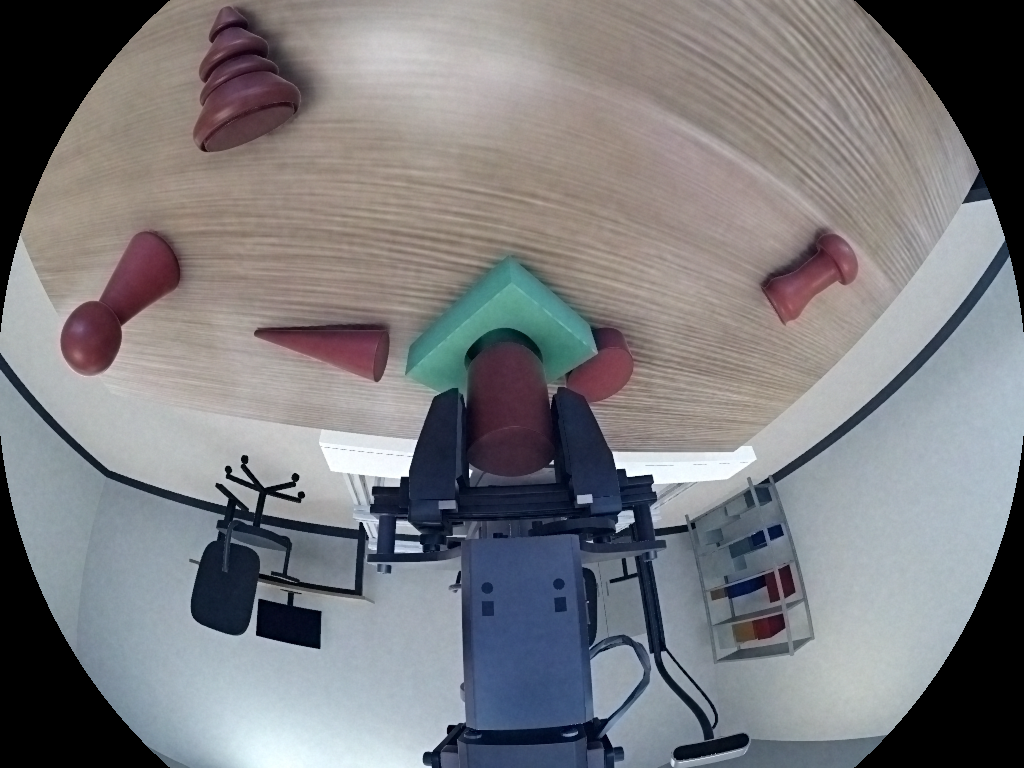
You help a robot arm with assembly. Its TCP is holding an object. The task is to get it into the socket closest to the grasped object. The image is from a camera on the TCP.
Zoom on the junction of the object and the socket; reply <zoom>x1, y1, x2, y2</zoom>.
<zoom>390, 290, 580, 480</zoom>
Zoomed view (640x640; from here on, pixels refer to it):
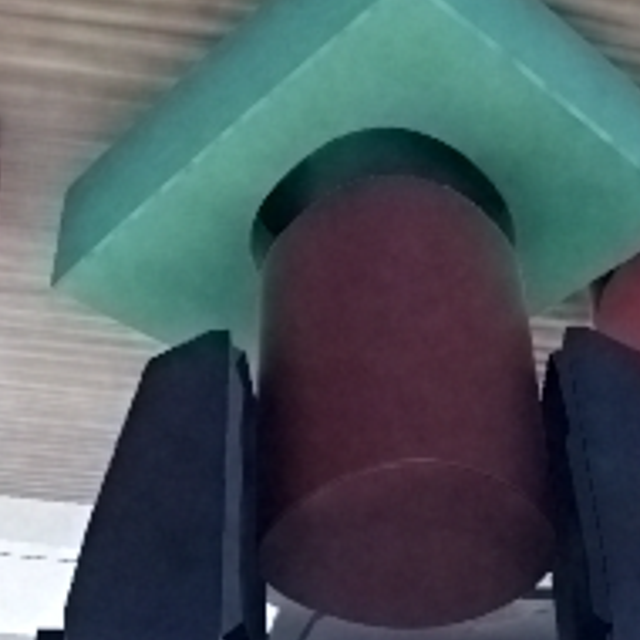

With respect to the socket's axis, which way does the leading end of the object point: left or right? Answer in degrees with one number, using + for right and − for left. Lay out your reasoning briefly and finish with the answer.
Leading end at (396, 281)
30 mm back along its center line: (414, 480)
If it were straight, that would be at (412, 481)
The difference has a component of 2.2 px right
At about 8.66 px/mm, that's 2.2 / 8.66 = 0.3 mm
Its tail end leans asin(0.3 / 30) = 1° that way, so its leading end points left
So: -1

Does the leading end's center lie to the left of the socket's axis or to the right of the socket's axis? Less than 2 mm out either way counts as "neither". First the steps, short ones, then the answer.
Leading end at (396, 281), socket at (388, 245)
Gap along the axis ≈ 6.1 mm
Pushed straight in, it lands at (393, 246)
Its miss has a component of 4.6 px right
Scale that way ≈ 7.5 px/mm
Offset = 4.6 / 7.5 = 0.6 mm
So: neither

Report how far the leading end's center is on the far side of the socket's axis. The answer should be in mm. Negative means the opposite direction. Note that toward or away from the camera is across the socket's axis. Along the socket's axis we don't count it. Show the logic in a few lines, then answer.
Leading end at (396, 281), socket at (388, 245)
Gap along the axis ≈ 6.1 mm
Pushed straight in, it lands at (393, 246)
Its miss has a component of 1.1 px to the far side
Scale that way ≈ 4.93 px/mm
Offset = 1.1 / 4.93 = 0.2 mm
So: 0.2

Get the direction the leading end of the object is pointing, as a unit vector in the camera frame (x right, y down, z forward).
[-0.08, -0.78, 0.62]

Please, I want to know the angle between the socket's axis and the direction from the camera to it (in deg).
49
